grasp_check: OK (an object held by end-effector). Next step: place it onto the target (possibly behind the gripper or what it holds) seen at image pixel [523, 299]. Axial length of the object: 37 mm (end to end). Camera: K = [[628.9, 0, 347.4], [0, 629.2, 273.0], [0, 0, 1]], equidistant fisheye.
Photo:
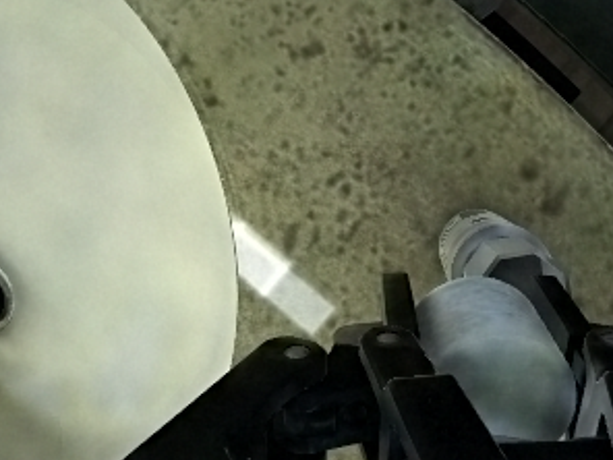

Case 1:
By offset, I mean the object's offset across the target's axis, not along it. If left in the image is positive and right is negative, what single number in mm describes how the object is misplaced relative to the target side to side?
+16.2 mm
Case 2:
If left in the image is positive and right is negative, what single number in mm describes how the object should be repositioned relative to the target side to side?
-16.2 mm
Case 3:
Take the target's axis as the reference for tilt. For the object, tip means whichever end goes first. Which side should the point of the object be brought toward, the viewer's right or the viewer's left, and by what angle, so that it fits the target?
The viewer's right, 3.4°
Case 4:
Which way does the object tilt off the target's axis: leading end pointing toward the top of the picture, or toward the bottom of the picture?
Up
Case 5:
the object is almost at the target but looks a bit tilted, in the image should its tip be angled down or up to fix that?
its tip should be angled down.
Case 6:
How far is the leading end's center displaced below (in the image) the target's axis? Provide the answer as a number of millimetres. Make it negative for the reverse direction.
+6.5
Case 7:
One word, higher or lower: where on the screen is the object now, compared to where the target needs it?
lower
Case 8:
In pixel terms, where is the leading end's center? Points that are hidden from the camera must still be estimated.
(472, 336)
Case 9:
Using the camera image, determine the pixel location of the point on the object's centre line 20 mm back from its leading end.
(485, 372)
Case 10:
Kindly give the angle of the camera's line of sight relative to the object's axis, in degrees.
26.9
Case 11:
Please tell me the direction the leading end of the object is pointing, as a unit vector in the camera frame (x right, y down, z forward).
[0.03, -0.33, 0.94]
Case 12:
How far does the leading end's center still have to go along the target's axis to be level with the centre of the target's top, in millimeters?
15.7 mm
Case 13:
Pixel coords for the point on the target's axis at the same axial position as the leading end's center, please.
(534, 312)
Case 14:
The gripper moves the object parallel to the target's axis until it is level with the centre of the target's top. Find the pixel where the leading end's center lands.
(466, 321)
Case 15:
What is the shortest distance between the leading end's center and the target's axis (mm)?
17.4
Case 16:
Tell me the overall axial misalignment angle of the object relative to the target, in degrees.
10.3
